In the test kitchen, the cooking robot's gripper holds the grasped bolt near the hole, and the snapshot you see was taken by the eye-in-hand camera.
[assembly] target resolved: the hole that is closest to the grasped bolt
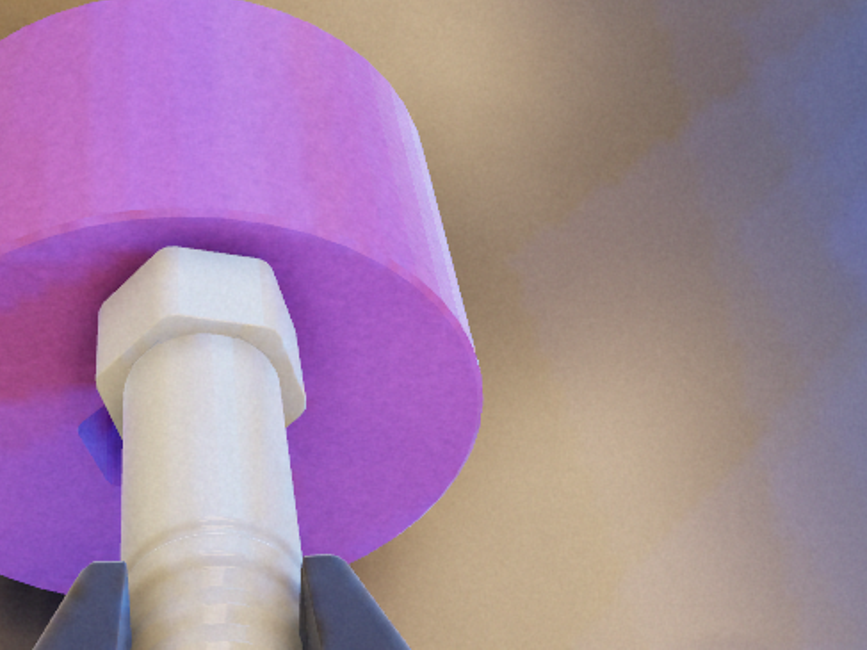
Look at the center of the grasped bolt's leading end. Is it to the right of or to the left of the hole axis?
Right

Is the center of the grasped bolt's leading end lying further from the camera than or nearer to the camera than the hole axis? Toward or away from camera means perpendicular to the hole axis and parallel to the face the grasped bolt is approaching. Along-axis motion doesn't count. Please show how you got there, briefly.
Leading end at (198, 323), hole at (176, 438)
Gap along the axis ≈ 3.0 mm
Pushed straight in, it lands at (197, 302)
Its miss has a component of 134.1 px nearer to the camera
Scale that way ≈ 5.95 px/mm
Offset = 134.1 / 5.95 = 22.5 mm
=> Nearer

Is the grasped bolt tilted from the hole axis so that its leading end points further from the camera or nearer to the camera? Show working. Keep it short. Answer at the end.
If it were straight, the grasped bolt would be seen about 48° from end-on
It's seen about 39° from end-on
Its rear end leans 48 - 39 = 9° nearer to the camera, so its leading end points further from the camera
=> Further
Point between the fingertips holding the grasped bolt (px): (215, 620)
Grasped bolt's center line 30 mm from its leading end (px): (210, 547)
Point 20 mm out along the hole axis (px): (181, 592)
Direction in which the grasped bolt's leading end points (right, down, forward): [-0.04, -0.51, 0.86]
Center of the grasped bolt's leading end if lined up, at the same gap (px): (176, 459)
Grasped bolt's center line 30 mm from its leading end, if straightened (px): (211, 581)
